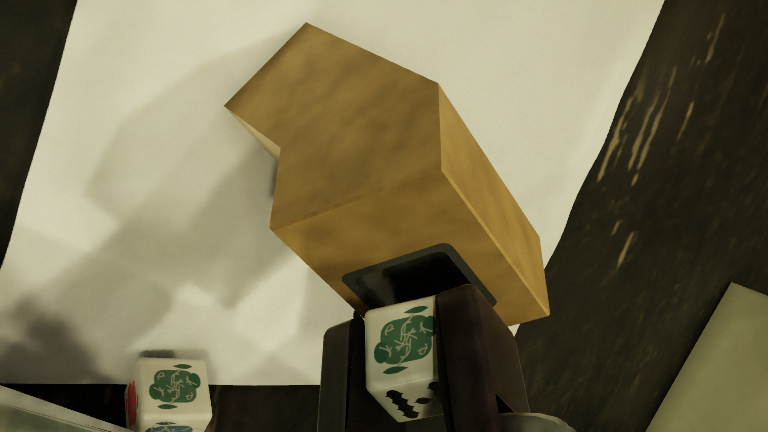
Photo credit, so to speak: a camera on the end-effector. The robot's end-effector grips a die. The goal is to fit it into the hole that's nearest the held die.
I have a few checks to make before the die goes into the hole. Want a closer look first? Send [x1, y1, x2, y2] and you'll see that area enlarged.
[250, 162, 520, 432]
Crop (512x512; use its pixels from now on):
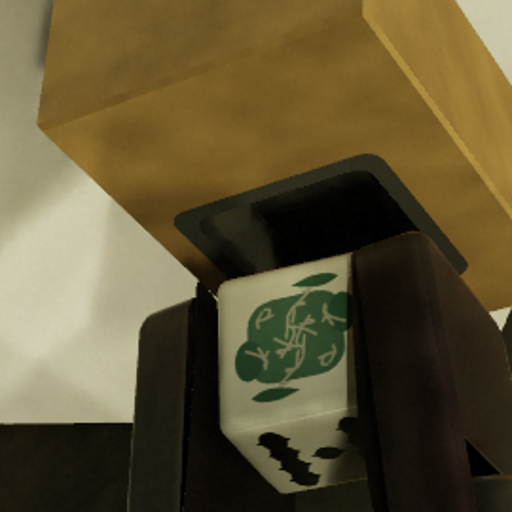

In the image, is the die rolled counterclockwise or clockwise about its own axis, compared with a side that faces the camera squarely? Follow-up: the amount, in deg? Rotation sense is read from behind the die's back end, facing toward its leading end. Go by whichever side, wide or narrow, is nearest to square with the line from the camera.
16° counterclockwise

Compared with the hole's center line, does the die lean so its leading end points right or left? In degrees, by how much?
3° left

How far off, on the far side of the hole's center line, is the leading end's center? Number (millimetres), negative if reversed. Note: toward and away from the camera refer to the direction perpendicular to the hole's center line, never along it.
-2.1

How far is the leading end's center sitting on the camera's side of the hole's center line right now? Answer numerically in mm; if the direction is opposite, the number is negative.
2.1

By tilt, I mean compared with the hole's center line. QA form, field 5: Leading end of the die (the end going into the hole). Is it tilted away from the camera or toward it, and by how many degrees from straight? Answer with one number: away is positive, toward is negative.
-2°

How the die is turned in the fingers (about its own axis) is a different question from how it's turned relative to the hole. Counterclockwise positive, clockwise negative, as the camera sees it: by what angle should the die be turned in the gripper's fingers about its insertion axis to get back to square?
9°

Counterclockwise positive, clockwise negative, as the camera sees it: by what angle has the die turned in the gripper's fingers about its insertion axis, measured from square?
-9°

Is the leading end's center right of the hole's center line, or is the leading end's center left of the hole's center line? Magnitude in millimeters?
0.5 mm left

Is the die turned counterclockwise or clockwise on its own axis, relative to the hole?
clockwise

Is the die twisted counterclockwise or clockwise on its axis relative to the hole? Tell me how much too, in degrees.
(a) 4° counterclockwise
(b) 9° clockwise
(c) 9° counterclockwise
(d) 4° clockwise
b

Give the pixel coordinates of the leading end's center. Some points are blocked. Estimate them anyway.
[319, 299]

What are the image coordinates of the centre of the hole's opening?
[323, 244]

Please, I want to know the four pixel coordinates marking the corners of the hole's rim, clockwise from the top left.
[192, 222], [367, 166], [449, 266], [284, 313]

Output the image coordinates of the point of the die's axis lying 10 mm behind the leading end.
[325, 392]

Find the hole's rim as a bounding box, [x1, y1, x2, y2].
[192, 166, 449, 313]

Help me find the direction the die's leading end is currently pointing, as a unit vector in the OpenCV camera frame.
[-0.04, -0.79, 0.61]

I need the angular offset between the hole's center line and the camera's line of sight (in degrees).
55

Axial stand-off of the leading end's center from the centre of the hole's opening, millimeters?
8.0 mm

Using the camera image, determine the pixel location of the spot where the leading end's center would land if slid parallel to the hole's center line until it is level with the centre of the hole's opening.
[318, 233]
